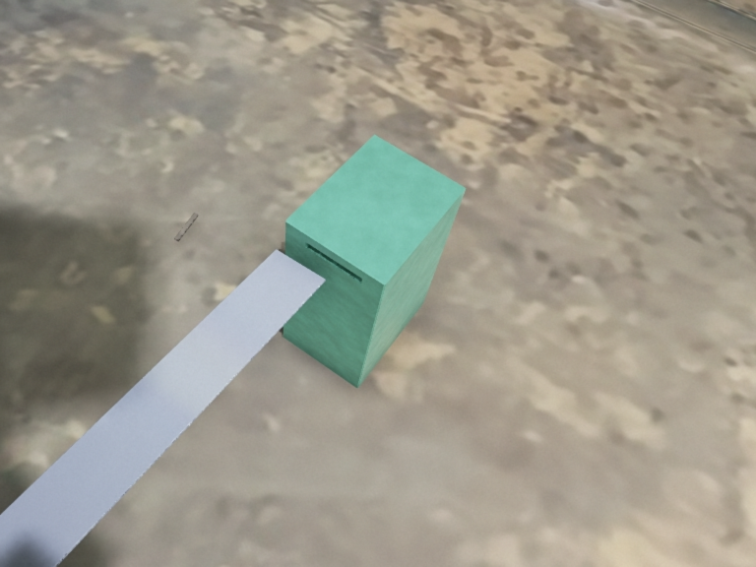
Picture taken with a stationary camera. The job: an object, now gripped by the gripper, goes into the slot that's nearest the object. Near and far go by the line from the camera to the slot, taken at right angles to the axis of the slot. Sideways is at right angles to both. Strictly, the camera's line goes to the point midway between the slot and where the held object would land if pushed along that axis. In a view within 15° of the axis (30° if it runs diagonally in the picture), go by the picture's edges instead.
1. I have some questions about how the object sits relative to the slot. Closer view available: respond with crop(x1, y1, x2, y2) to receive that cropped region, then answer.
crop(100, 160, 400, 460)
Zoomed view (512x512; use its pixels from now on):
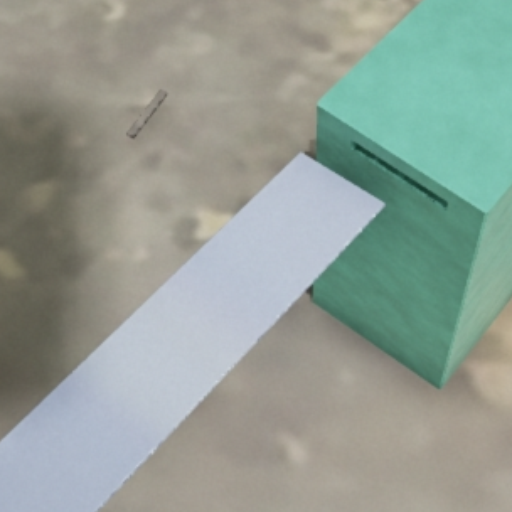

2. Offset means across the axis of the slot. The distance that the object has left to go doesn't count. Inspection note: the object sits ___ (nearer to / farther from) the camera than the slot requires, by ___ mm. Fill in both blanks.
Farther from, 7.5 mm

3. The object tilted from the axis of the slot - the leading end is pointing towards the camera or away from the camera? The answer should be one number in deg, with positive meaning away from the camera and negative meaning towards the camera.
-0.8

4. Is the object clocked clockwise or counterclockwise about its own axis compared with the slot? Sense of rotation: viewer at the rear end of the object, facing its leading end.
Counterclockwise

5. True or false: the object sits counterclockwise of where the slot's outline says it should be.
True.
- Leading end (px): x=342, y=178
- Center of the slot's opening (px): x=398, y=175
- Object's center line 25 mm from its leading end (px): x=251, y=270
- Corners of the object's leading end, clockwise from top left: x=301, y=151, x=384, y=202, x=384, y=206, x=301, y=155
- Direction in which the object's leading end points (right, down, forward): [0.57, -0.65, 0.50]
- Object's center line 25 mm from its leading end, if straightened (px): x=253, y=271
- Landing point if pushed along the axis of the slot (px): x=356, y=163
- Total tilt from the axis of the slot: 1.1 deg
